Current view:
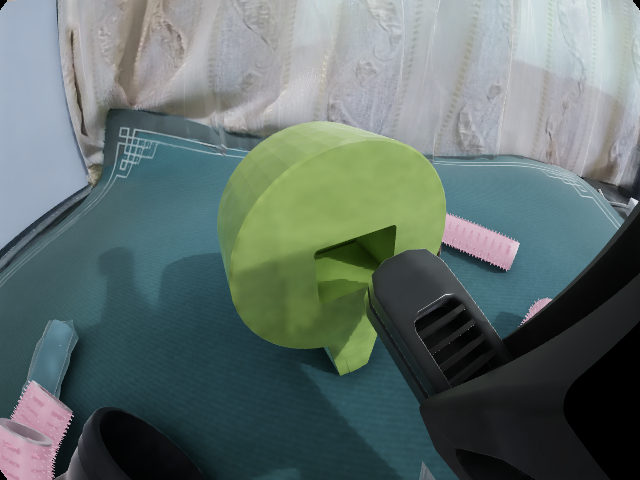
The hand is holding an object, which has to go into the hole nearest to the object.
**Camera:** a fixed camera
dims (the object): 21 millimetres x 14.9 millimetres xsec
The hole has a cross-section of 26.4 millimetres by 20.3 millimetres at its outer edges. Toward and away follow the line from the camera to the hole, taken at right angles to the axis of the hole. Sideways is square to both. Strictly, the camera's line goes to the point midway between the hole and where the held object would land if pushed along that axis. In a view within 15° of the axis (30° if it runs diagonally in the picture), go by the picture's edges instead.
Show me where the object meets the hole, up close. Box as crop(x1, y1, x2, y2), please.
crop(240, 90, 580, 430)
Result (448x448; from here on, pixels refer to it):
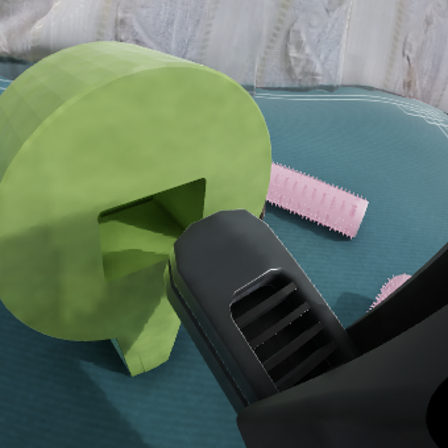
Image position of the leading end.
(197, 235)
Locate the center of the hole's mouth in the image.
(155, 231)
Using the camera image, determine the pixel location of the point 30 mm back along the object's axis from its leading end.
(281, 359)
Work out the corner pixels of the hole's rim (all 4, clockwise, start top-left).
(97, 212), (206, 176), (199, 245), (105, 283)
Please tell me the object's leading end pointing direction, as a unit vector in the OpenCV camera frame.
[-0.43, -0.72, 0.55]
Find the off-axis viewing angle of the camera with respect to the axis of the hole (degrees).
49 degrees
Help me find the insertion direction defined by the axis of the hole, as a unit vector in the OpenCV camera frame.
[-0.41, -0.49, 0.77]
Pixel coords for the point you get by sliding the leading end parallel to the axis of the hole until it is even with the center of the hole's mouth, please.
(173, 212)
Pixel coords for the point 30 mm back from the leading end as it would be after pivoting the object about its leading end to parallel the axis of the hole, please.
(301, 339)
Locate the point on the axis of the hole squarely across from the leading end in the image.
(178, 255)
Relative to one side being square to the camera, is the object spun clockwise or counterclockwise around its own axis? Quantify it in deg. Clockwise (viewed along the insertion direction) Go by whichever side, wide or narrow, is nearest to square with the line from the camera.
clockwise, 28 degrees
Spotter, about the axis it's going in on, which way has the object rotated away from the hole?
Counterclockwise
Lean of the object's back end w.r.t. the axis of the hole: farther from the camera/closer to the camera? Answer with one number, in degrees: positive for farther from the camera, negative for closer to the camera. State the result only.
16
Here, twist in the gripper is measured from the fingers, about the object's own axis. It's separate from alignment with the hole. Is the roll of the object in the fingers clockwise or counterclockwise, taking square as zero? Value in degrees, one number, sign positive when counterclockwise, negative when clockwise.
3
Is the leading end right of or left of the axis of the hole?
right
